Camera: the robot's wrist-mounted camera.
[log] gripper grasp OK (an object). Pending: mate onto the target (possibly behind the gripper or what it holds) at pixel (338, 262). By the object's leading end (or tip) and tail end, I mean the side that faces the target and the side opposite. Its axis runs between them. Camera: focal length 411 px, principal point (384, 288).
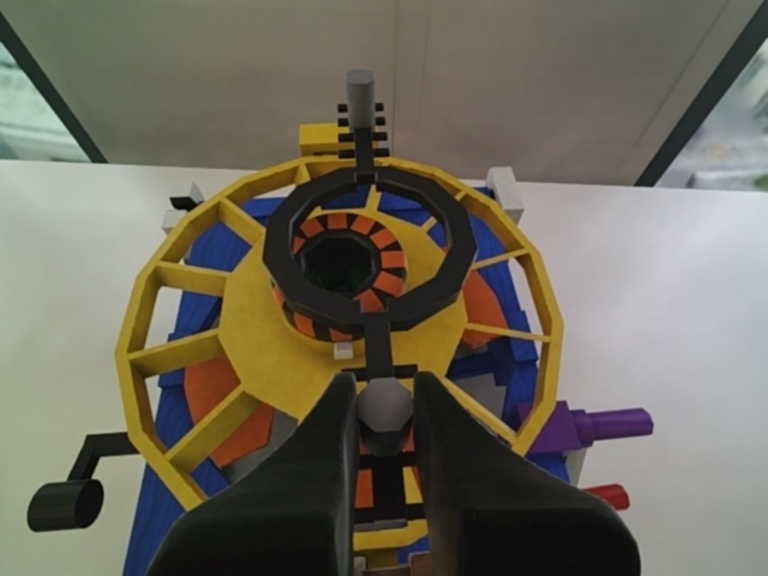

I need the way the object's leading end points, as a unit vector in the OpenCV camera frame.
[-0.01, 0.58, 0.81]
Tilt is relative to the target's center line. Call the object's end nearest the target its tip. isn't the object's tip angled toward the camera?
yes
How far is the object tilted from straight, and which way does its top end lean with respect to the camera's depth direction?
4 degrees, top end away from the camera
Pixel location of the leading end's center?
(370, 245)
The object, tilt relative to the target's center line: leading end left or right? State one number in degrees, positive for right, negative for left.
0
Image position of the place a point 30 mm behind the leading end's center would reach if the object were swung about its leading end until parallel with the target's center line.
(368, 194)
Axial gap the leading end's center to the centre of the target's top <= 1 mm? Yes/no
No
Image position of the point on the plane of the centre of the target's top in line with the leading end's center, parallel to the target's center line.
(370, 263)
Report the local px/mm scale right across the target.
2.2
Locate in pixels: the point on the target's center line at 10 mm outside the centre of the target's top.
(336, 248)
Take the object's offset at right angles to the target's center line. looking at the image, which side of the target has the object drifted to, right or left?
right
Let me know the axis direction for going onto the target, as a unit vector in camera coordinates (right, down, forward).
[-0.01, 0.53, 0.85]
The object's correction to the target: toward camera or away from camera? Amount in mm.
Away from camera, 2 mm.
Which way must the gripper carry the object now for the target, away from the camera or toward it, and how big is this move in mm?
Away from the camera, 2 mm.
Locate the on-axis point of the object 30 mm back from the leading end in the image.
(368, 191)
